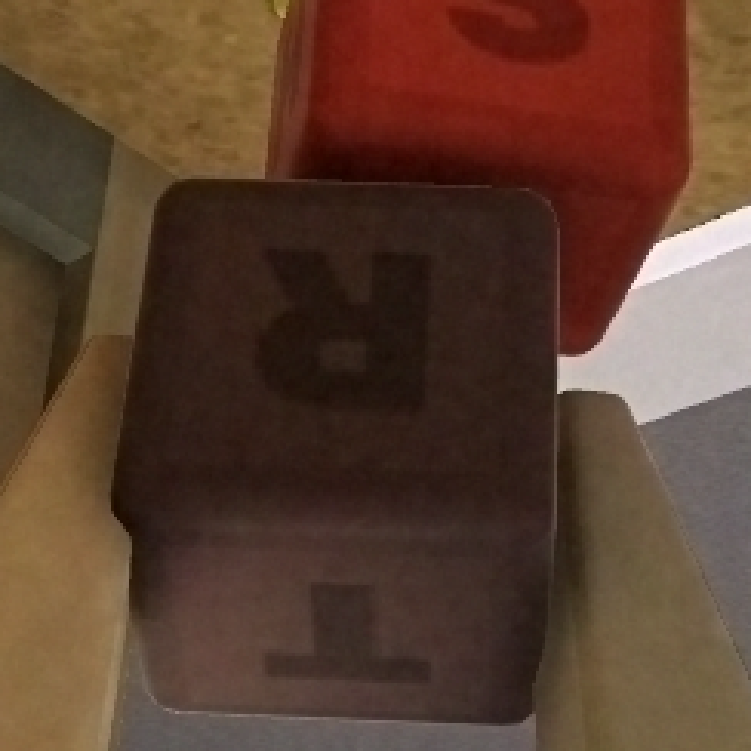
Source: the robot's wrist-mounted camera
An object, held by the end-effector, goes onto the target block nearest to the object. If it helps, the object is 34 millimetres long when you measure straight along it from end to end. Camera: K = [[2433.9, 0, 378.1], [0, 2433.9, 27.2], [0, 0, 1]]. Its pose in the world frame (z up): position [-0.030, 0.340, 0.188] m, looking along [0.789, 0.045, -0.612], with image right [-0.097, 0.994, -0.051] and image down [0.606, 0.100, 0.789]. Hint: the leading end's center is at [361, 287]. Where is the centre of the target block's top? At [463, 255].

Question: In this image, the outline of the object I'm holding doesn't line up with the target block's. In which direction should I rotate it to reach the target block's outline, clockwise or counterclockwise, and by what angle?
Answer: Clockwise, 13°.

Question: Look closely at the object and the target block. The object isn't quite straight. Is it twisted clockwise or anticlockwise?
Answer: anticlockwise

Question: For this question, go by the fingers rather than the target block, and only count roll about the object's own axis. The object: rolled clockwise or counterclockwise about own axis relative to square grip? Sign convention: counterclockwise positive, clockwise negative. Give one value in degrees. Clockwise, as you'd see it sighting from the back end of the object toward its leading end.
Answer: +8

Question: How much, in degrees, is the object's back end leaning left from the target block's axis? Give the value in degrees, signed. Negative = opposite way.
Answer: +1

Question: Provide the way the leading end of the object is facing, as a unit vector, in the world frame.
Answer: [0.09, 0.02, -1.00]

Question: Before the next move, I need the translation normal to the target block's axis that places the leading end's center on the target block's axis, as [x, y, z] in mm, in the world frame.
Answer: [-0.4, 9.0, 0.0]

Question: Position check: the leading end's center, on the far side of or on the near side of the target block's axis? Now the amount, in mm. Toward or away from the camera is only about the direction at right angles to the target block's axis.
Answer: near side, 0.4 mm

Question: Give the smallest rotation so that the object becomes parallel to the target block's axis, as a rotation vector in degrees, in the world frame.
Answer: [-1, 5, 0]

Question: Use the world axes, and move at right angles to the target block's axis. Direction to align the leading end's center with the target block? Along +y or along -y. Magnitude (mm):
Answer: +y, 9.0 mm

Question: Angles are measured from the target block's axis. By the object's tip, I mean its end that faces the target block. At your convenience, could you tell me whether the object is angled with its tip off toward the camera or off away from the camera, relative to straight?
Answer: Away

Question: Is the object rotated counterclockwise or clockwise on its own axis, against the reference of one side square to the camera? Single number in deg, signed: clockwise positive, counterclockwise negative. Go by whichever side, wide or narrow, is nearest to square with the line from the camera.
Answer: -4
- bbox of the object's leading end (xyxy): [162, 163, 552, 399]
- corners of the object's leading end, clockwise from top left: [162, 163], [552, 176], [541, 399], [192, 386]
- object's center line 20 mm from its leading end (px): [346, 479]
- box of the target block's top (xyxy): [259, 128, 688, 367]
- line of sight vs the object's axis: 53°
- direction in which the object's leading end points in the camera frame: [0.06, -0.73, 0.68]
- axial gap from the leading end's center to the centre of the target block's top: 4.1 mm
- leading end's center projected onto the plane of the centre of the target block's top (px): [364, 248]
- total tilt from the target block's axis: 5°
